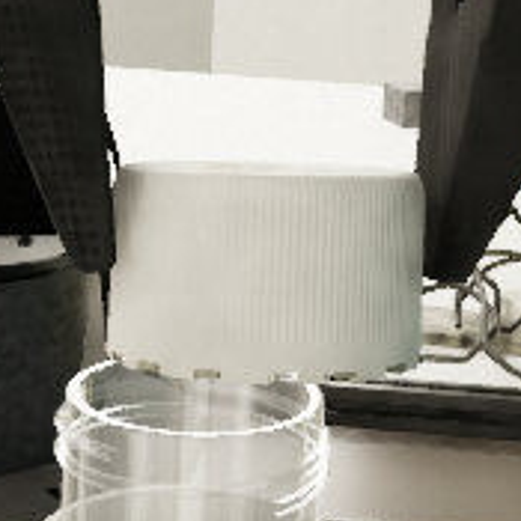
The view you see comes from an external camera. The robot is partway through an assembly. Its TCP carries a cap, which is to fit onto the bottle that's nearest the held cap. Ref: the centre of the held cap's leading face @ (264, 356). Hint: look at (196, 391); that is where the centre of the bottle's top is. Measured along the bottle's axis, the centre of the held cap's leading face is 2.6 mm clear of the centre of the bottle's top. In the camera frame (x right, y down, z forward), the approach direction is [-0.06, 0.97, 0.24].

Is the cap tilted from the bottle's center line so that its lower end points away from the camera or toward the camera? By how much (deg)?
Toward, 9 deg
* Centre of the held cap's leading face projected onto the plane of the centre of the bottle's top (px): (263, 382)
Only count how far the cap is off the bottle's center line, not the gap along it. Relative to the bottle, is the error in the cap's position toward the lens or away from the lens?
Away from the lens
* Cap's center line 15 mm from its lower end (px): (268, 202)
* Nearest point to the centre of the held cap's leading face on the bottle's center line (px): (197, 365)
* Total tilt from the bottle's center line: 9 deg
